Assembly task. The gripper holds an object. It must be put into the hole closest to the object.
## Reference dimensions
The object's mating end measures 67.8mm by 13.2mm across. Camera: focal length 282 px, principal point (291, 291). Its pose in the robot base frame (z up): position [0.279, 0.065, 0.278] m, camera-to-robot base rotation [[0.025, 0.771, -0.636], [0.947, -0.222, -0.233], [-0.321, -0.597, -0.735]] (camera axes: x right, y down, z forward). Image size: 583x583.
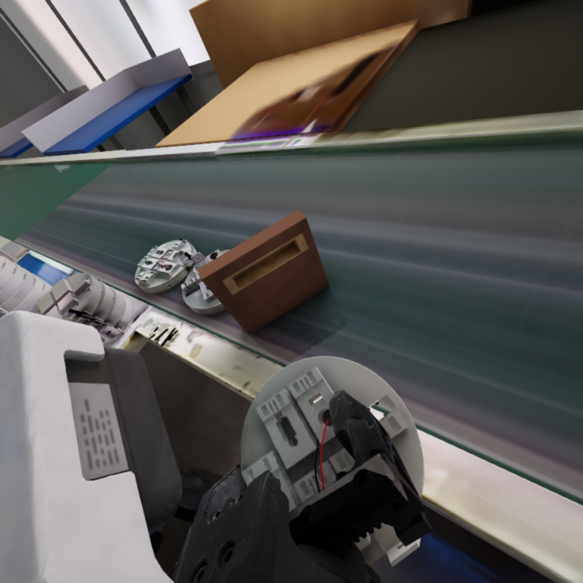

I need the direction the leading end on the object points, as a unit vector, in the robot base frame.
[-0.87, -0.43, 0.22]
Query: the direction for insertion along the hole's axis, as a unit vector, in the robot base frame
[-0.91, -0.42, 0.00]
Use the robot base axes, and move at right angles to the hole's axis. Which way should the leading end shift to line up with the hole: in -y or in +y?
+y
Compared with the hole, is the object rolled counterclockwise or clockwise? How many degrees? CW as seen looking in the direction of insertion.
counterclockwise, 6°
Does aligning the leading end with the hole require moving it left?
no
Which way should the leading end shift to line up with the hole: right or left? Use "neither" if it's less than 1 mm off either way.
right
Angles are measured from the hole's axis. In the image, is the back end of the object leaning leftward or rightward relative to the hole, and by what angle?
Rightward, 2°
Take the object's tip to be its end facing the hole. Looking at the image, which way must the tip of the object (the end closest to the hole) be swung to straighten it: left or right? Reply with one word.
right
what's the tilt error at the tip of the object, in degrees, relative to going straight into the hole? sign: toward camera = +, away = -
+13°
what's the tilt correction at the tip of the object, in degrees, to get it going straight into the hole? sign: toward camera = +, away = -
-13°
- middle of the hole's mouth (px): (266, 264)
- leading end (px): (281, 371)
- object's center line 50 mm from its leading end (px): (322, 442)
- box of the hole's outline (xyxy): [230, 238, 301, 289]
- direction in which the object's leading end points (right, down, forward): [-0.50, -0.71, 0.49]
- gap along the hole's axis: 110.4 mm
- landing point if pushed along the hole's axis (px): (235, 279)
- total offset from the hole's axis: 33.2 mm
